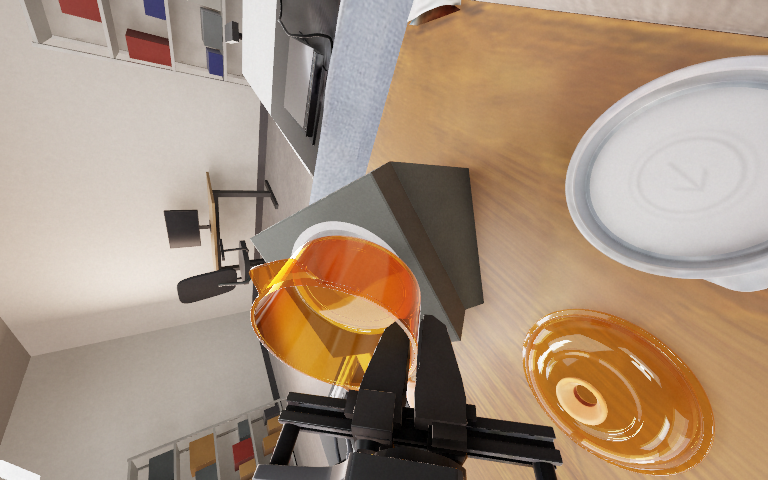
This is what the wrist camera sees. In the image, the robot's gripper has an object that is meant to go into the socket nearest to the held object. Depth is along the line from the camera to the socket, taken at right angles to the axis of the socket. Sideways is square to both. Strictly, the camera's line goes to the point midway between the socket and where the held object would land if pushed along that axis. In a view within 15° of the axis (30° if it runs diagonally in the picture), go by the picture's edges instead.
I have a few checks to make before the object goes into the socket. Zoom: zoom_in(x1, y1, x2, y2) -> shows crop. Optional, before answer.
zoom_in(250, 90, 540, 380)
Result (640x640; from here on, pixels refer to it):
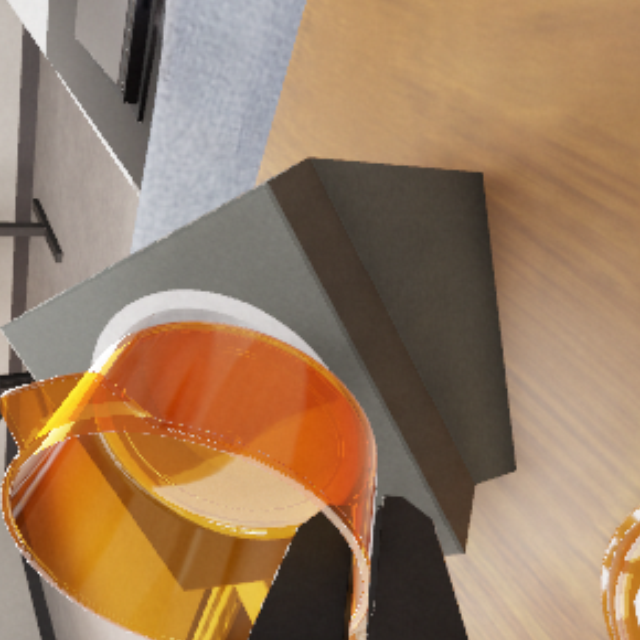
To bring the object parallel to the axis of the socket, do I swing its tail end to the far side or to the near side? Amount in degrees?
Near side, 2.7°
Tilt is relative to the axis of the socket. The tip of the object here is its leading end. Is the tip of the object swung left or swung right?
It's swung left.
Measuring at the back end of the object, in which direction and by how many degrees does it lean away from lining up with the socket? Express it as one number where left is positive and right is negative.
-12.4°
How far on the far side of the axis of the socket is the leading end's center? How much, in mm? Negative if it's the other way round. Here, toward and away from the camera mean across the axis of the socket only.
-21.8
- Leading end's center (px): (229, 436)
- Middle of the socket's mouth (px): (215, 426)
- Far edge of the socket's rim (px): (165, 492)
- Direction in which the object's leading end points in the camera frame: [0.19, -0.58, 0.79]
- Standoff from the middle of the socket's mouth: 21.7 mm
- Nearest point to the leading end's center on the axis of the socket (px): (182, 468)
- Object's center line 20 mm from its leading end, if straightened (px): (193, 483)
